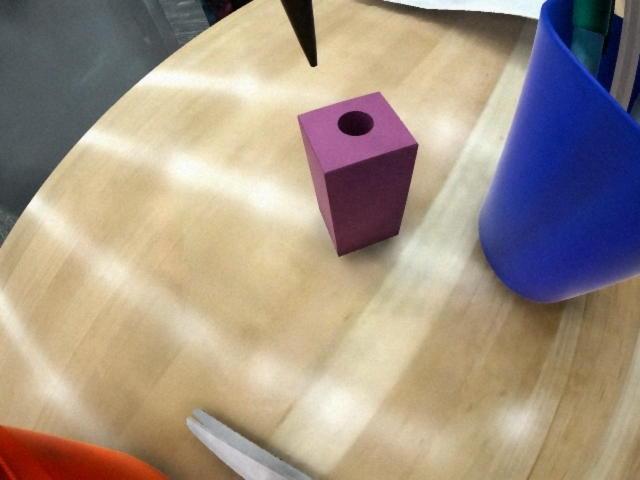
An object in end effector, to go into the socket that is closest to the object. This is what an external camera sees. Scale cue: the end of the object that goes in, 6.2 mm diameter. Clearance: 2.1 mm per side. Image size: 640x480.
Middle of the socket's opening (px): (355, 123)
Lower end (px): (313, 64)
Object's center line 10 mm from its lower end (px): (304, 28)
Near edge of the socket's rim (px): (357, 136)
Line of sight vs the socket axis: 46°
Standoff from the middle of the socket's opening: 26 mm
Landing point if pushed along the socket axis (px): (326, 141)
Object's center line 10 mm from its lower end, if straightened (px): (307, 25)
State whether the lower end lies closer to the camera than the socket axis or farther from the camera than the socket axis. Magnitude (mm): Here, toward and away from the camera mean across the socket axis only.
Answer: Closer, 6 mm
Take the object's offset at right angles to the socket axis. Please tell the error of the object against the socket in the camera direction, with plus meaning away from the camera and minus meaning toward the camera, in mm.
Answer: -6 mm
